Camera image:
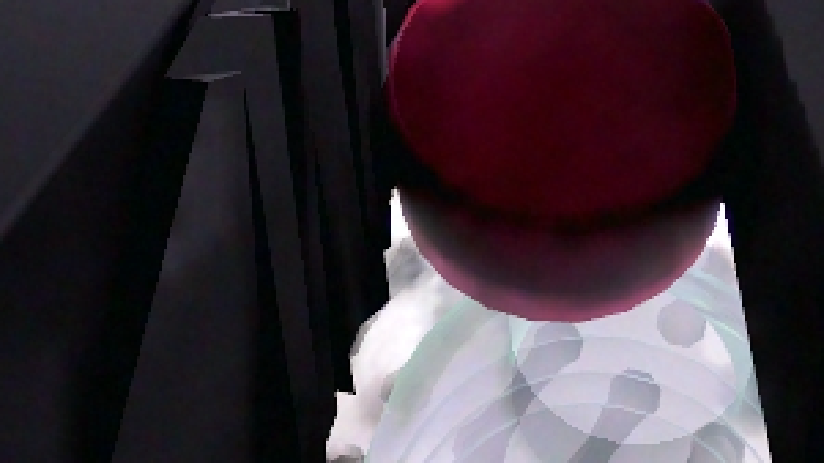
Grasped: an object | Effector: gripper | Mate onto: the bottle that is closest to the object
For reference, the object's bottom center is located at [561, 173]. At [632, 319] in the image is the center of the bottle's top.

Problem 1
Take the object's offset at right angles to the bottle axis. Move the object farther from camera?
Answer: No

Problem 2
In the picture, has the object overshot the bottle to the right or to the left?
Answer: It has overshot to the left.

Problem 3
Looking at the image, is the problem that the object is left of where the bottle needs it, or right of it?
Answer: It's left of it.

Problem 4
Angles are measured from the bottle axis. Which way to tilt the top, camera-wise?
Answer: Away from the camera.

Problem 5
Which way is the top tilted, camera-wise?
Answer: Toward the camera.

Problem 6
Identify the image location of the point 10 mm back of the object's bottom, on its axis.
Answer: [562, 97]

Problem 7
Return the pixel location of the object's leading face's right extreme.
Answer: [722, 187]

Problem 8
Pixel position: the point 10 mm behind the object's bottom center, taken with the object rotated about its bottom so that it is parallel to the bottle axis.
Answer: [563, 87]

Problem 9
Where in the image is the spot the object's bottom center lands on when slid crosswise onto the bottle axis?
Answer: [648, 195]
